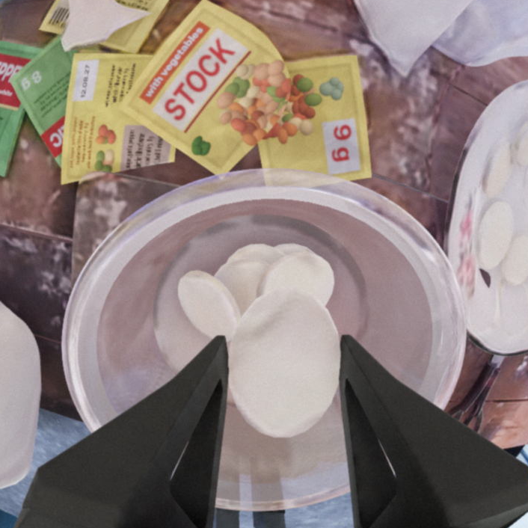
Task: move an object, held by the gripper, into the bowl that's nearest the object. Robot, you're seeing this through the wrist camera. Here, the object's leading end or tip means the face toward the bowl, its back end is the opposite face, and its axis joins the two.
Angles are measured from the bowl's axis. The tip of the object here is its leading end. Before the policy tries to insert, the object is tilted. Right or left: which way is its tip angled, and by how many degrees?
Right, 10 degrees
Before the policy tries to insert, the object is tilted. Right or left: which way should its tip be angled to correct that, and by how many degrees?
Left, 10 degrees
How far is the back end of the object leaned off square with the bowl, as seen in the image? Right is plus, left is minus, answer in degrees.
-10°
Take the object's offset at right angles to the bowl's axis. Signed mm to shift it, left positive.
6.2 mm
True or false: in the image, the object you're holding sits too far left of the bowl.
False
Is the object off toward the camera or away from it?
toward
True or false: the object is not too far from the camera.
True
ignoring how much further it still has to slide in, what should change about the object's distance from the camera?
make it farther
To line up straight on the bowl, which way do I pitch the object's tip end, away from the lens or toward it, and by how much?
Toward the lens, 6°
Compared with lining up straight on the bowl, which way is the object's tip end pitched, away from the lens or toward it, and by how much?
Away from the lens, 6°
